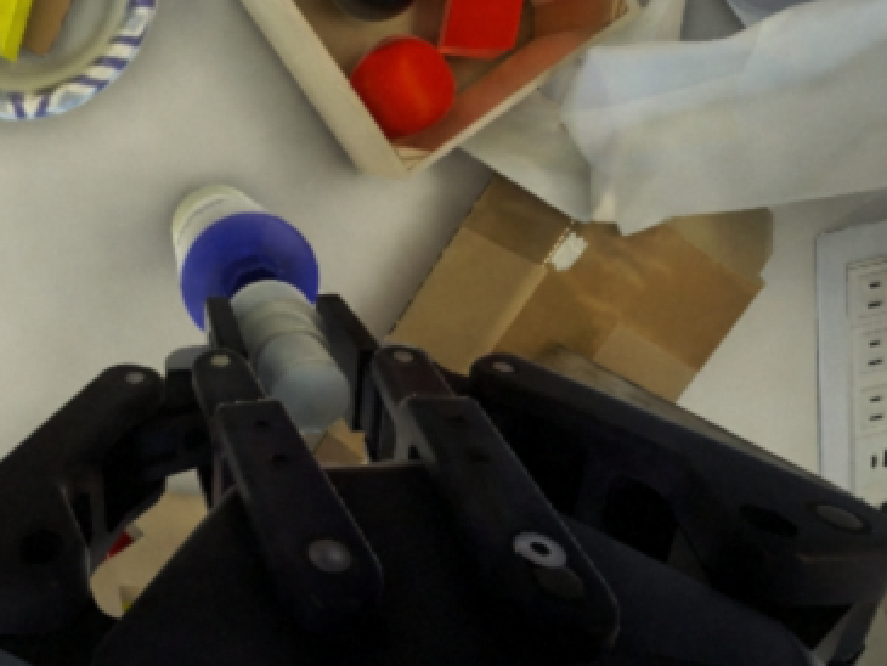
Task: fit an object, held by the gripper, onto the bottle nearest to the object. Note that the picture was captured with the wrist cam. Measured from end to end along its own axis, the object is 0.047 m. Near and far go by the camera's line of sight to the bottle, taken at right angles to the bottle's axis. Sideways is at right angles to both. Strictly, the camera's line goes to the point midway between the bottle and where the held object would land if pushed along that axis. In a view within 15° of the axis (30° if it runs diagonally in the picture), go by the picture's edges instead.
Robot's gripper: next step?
Shift the object 2 mm right and 2 mm closer to the camera. Then guide it straight on.
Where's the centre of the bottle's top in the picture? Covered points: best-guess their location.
(258, 295)
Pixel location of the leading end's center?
(267, 325)
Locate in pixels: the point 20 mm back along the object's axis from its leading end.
(282, 349)
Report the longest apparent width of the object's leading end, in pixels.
93
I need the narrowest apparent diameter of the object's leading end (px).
88
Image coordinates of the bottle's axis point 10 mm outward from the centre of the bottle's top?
(264, 304)
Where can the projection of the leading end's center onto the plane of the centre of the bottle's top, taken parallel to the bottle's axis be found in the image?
(255, 303)
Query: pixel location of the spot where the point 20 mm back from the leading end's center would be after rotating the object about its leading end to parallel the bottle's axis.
(281, 349)
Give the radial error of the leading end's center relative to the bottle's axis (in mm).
3
